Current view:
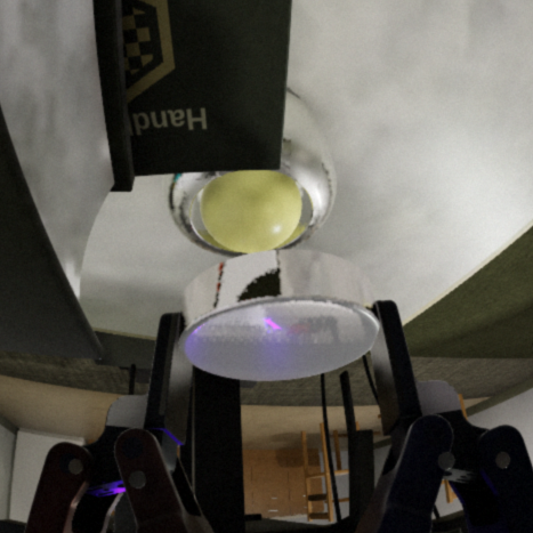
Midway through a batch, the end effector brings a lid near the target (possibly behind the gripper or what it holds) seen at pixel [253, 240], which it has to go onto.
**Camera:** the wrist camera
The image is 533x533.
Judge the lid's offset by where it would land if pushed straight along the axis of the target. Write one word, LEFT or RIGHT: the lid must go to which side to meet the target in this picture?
LEFT

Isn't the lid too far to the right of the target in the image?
Yes

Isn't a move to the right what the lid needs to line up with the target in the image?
No

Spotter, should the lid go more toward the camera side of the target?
No

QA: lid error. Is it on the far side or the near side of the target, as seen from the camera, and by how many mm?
Near side, 3 mm
